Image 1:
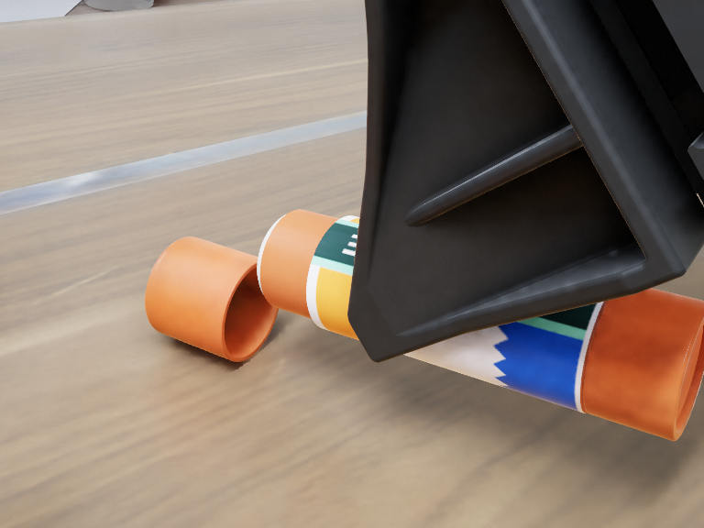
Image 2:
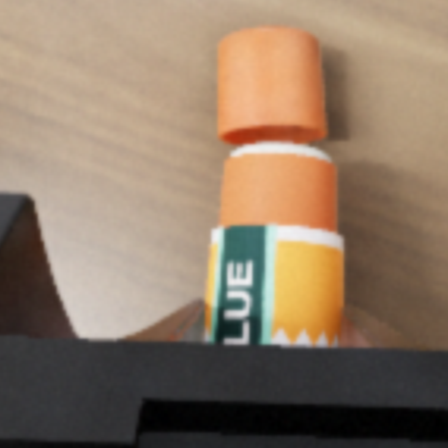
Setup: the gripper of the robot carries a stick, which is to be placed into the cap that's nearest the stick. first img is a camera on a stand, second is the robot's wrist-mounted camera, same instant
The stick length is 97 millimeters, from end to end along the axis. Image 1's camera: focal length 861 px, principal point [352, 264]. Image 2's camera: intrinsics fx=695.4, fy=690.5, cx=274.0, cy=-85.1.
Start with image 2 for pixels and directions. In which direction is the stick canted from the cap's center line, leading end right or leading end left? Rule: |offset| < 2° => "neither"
Right
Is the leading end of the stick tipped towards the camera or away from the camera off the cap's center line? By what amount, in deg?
Away, 5°
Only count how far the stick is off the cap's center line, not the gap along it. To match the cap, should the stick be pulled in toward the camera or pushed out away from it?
Pushed out
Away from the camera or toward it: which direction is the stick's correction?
Away from the camera.
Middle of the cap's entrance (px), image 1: [253, 311]
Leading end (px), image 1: [283, 256]
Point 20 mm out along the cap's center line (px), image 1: [320, 335]
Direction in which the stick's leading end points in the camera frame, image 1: [-0.84, -0.23, 0.50]
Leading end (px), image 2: [280, 155]
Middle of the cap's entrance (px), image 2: [272, 136]
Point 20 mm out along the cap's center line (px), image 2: [275, 222]
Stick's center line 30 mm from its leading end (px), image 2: [274, 308]
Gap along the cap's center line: 0.76 cm
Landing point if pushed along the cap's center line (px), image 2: [279, 121]
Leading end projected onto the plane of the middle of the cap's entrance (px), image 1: [257, 248]
